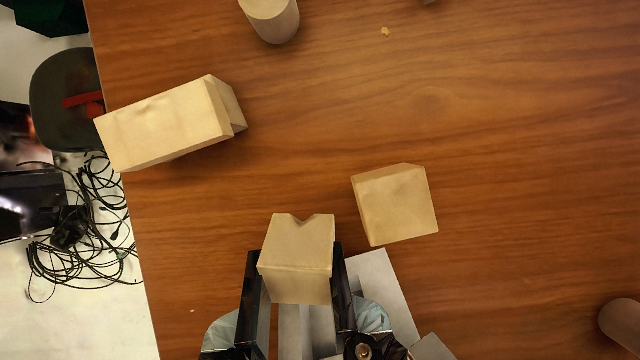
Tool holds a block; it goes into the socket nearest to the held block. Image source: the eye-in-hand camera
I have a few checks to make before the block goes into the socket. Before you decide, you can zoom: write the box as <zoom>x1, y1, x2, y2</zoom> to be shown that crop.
<zoom>230, 190, 400, 360</zoom>
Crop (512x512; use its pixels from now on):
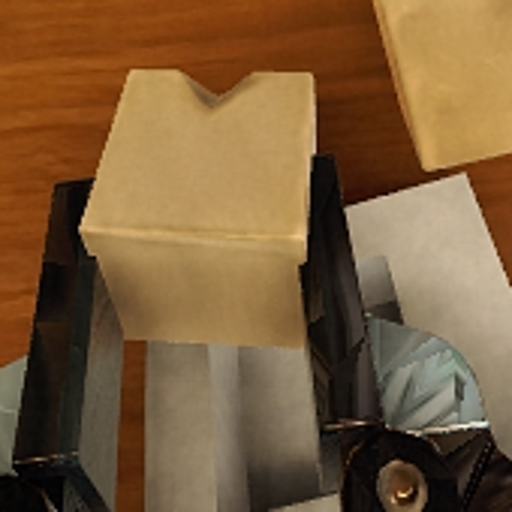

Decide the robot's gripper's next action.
Tilt the block's back end 14° to the left, pivoting on its leading end. Twist it 12° anticlockwise, as seen from its back end. Shift the block 8 mm to the right and 11 mm toward the bottom of the picture. Then push it straight in.

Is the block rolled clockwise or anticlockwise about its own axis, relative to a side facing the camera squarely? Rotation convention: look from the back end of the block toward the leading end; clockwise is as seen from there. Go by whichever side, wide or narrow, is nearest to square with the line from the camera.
Clockwise

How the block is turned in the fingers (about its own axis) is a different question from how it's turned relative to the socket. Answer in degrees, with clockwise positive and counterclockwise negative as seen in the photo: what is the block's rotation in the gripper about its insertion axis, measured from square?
+10°
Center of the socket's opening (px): (309, 375)
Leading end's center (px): (226, 257)
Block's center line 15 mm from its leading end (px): (216, 203)
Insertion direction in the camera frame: [0.29, 0.74, 0.61]
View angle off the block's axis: 32°
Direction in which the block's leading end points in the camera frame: [0.06, 0.79, 0.61]
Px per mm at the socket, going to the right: 5.8
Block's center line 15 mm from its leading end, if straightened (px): (193, 208)
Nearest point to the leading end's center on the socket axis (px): (273, 319)
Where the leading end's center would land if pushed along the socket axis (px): (264, 314)
